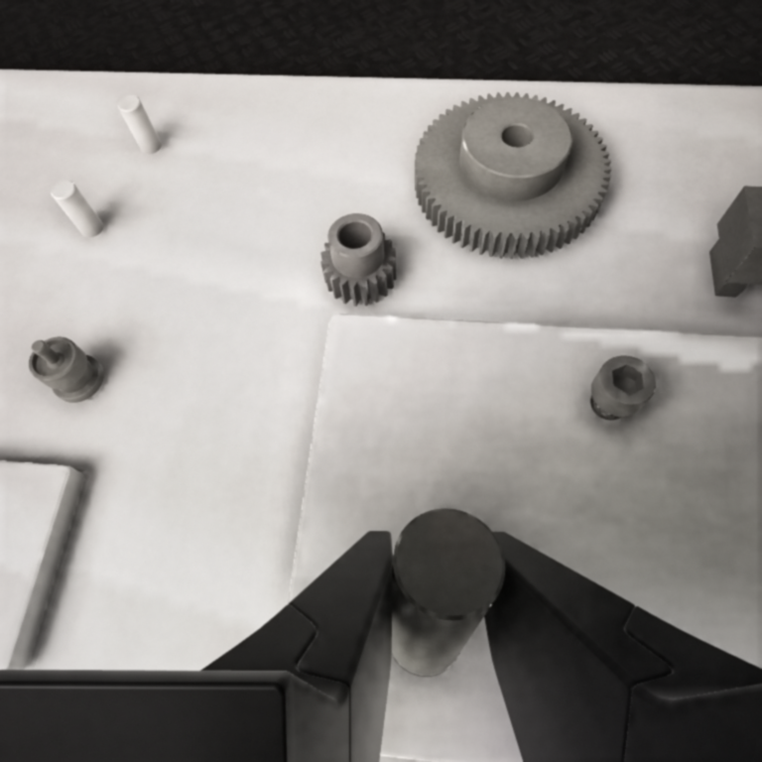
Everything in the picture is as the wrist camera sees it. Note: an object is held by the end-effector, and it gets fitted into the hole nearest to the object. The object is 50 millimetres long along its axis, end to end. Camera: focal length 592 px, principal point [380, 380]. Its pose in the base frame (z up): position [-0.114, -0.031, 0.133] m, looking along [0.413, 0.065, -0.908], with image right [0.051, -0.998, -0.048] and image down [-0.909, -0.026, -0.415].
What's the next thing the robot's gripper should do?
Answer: Tilt the object's tail end 3° left and 10° toward the bottom of the picture, pivoting on its leading end. Then push it straight in.
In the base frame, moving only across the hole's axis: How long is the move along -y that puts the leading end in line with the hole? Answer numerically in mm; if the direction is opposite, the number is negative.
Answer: 0.2
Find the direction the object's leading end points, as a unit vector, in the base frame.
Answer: [-0.17, 0.05, -0.98]
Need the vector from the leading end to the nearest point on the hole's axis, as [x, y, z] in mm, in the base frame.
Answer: [0.1, -0.2, 0.0]
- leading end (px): [424, 633]
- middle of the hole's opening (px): [425, 633]
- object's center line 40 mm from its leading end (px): [442, 579]
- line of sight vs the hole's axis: 2°
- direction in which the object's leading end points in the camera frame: [-0.01, 0.56, 0.83]
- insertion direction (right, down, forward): [0.05, 0.42, 0.91]
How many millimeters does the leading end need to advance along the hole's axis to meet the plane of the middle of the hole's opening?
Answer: Hard to tell when looking along the axis: about 0 to 9 mm. A look from the side would help.
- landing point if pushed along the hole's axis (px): [424, 633]
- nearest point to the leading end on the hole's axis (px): [425, 632]
